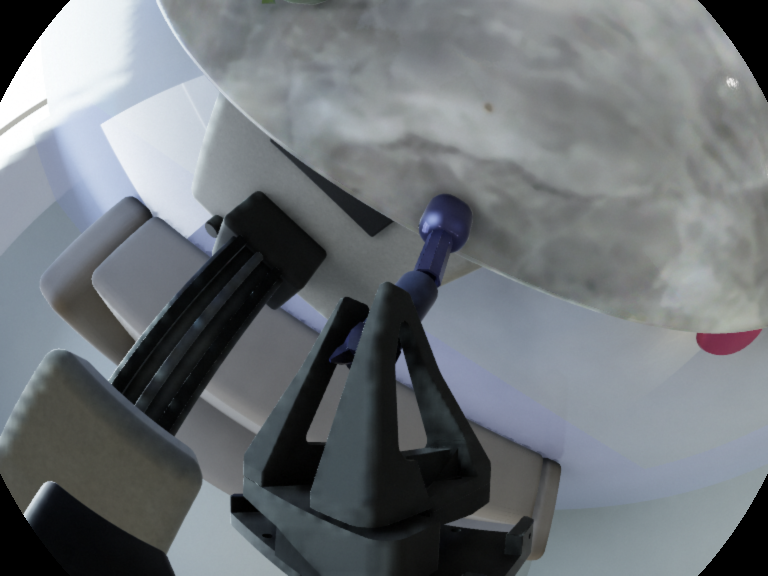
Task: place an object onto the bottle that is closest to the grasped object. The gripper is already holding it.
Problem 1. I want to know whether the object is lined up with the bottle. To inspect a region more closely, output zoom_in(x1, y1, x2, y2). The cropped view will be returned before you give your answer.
zoom_in(380, 230, 480, 330)
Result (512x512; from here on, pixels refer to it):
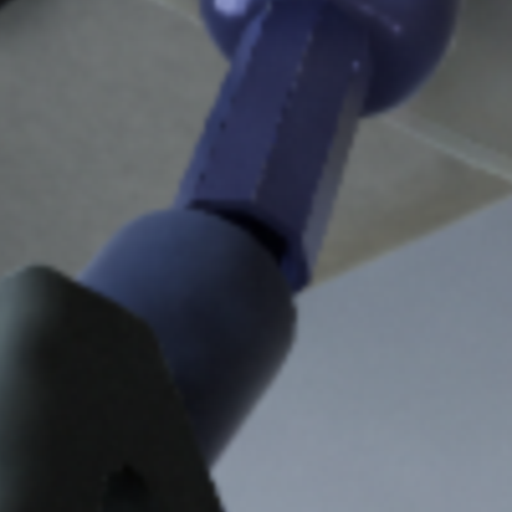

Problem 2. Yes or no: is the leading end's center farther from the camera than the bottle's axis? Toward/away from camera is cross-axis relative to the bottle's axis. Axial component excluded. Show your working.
Leading end at (196, 303), bottle at (234, 257)
Gap along the axis ≈ 9.8 mm
Pushed straight on, it lands at (223, 235)
Its miss has a component of 16.5 px closer to the camera
Scale that way ≈ 6.99 px/mm
Offset = 16.5 / 6.99 = 2.4 mm
Answer: no

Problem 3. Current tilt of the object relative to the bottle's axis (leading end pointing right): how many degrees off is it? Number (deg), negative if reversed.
9

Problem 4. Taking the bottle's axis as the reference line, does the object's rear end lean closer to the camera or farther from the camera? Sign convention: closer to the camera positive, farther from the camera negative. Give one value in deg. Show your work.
Leading end at (196, 303)
10 mm back along its center line: (154, 357)
If it were straight, that would be at (166, 378)
The difference has a component of 12.6 px closer to the camera
At about 6.99 px/mm, that's 12.6 / 6.99 = 1.8 mm
Its rear end leans asin(1.8 / 10) = 10° that way, so its leading end points farther from the camera
Answer: 10
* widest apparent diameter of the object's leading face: 216 px
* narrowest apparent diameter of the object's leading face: 169 px
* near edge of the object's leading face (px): (232, 220)
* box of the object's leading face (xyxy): [99, 207, 297, 393]
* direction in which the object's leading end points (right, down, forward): [0.47, -0.49, 0.74]
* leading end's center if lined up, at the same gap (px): (208, 325)
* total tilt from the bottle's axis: 14°
